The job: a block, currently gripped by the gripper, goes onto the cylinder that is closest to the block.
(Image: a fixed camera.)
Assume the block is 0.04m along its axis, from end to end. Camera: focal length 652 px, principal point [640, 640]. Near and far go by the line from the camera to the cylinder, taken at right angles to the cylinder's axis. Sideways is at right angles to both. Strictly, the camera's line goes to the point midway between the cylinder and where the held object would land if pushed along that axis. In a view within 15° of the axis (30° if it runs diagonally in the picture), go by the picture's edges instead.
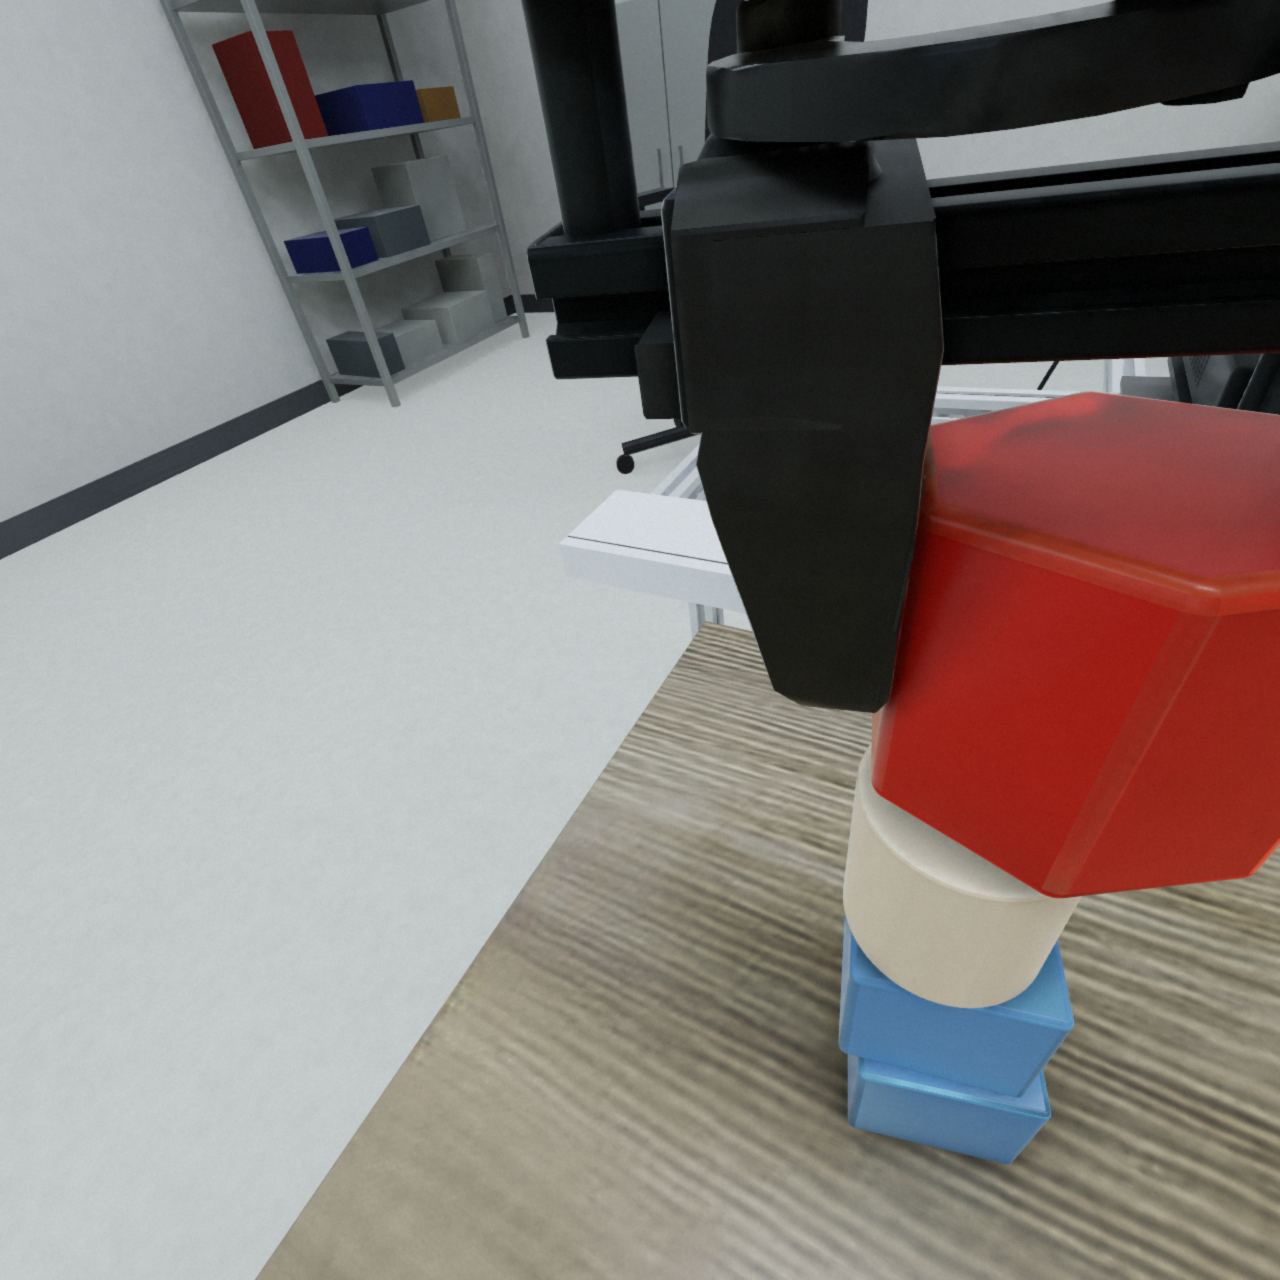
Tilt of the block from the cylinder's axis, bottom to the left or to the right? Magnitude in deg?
left, 0.5 deg
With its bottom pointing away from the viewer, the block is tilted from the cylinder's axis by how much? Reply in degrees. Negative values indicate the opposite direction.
-0.8
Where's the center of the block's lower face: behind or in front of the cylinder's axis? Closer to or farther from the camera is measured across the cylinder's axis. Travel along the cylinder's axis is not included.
behind
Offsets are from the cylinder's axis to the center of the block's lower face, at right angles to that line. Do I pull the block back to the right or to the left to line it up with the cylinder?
left
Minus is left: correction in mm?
-3.9 mm
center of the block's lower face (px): [1024, 760]
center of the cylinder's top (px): [975, 792]
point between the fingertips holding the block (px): [1064, 673]
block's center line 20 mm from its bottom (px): [1070, 639]
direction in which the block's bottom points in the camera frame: [0.12, 0.77, 0.62]
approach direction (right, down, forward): [0.13, 0.77, 0.63]
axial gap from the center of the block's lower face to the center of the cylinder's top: 2.1 mm
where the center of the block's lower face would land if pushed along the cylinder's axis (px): [1020, 770]
